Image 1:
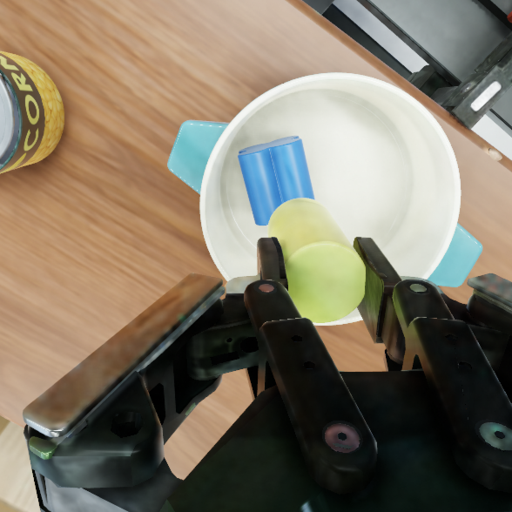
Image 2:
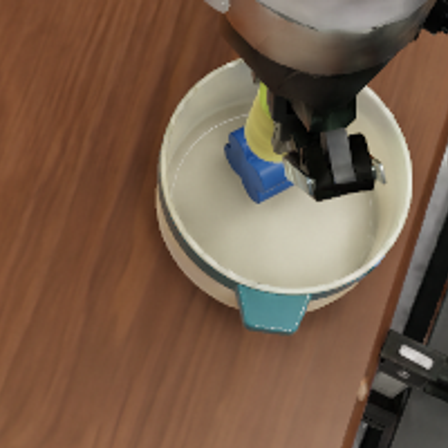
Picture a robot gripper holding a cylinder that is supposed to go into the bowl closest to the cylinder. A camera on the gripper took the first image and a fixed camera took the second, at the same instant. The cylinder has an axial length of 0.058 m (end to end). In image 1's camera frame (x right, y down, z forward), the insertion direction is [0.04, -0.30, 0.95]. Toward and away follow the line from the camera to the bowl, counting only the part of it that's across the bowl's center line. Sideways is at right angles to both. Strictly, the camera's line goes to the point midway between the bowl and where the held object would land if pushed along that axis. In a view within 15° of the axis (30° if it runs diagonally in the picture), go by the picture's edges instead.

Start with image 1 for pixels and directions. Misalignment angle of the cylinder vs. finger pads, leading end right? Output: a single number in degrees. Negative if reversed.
+0.4

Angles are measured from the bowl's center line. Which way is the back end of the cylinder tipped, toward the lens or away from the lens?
Away from the lens

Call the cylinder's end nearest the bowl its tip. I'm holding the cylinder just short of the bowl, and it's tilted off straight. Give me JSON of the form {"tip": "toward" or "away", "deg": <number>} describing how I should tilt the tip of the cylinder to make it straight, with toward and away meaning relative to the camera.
{"tip": "away", "deg": 2.8}

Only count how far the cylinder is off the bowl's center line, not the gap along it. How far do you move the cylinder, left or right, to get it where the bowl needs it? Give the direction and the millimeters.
16 mm right

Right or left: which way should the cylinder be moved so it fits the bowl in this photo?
right

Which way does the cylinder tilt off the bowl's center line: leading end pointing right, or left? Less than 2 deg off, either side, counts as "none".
none
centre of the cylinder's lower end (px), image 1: (300, 229)
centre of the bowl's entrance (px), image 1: (328, 209)
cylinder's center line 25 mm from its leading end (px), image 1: (308, 249)
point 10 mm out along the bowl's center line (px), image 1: (332, 215)
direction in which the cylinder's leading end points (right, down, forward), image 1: [0.00, -0.33, 0.94]
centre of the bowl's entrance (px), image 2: (288, 171)
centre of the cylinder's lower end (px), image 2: (275, 133)
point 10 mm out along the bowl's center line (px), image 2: (292, 164)
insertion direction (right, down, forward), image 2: [-0.24, 0.24, 0.94]
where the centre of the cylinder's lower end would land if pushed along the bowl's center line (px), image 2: (270, 145)
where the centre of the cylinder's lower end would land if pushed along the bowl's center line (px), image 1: (297, 219)

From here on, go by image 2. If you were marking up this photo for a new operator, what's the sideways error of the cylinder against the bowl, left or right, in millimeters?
Left, 14 mm

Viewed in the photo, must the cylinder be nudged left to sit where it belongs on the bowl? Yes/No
No
